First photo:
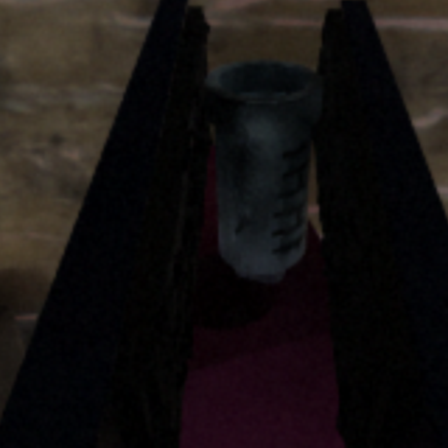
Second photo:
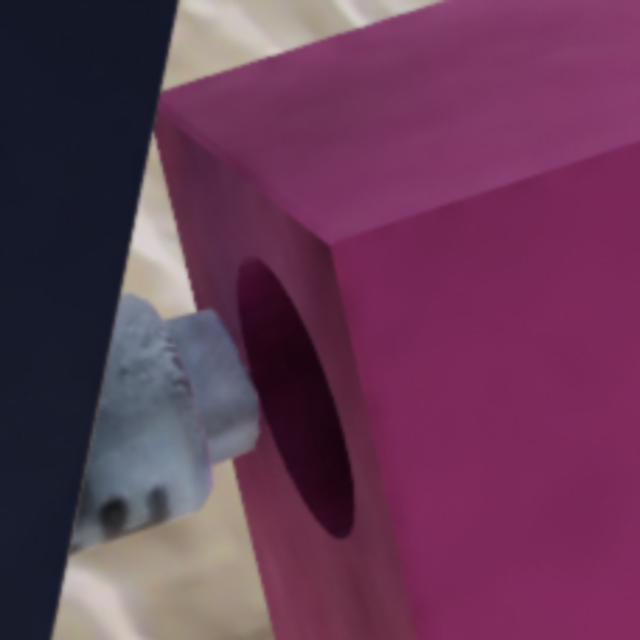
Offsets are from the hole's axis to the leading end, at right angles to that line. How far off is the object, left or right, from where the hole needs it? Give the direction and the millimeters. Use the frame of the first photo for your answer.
5.8 mm right
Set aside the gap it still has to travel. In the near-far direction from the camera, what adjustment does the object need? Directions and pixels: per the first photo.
Move it nearer the camera.
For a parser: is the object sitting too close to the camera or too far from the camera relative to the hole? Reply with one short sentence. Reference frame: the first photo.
It is too far from the camera.
